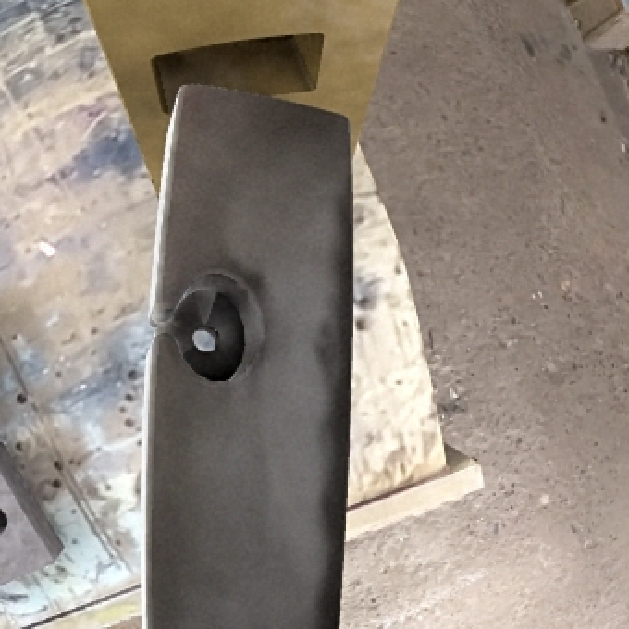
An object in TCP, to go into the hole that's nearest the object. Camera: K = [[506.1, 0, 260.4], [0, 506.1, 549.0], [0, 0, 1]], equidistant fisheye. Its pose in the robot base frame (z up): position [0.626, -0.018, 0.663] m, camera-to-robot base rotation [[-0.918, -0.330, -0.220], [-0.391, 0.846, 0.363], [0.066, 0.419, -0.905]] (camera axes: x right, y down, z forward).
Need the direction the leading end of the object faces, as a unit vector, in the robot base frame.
[0.34, -0.91, -0.25]
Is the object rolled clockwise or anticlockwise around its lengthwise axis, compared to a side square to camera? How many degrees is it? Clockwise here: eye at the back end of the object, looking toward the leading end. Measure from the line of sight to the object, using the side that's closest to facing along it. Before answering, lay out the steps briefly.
Across its leading end, its midline runs from (174, 106) to (330, 132)
Square to the camera, that would run from (174, 117) to (335, 122)
So it's rolled about 14° clockwise
So: 14° clockwise
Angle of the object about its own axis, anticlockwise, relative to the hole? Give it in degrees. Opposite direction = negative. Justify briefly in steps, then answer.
Across its leading end, its midline runs from (174, 106) to (330, 132)
Matched to the hole, that would run from (174, 118) to (335, 120)
So it's rolled about 16° clockwise
So: -16
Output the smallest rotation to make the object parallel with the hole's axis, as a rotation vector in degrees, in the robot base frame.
[6, -1, 13]
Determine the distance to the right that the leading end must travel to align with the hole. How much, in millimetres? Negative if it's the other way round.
-0.2
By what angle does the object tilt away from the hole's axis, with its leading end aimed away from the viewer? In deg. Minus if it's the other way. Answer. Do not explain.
-1
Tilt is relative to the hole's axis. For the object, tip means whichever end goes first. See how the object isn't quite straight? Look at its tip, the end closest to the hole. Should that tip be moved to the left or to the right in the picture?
Left
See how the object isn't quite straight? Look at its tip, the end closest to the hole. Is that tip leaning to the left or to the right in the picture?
Right
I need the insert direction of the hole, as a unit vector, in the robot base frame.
[0.54, -0.78, -0.32]
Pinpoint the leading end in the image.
(254, 116)
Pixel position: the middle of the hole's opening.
(239, 72)
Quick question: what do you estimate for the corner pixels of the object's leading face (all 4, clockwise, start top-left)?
(180, 79), (347, 110), (314, 151), (168, 130)
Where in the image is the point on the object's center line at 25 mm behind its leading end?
(251, 195)
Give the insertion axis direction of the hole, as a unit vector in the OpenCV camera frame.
[-0.21, -0.97, -0.11]
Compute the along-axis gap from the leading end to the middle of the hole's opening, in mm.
19.1
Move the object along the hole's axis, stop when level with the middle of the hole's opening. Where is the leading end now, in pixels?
(239, 70)
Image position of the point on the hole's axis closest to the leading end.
(254, 117)
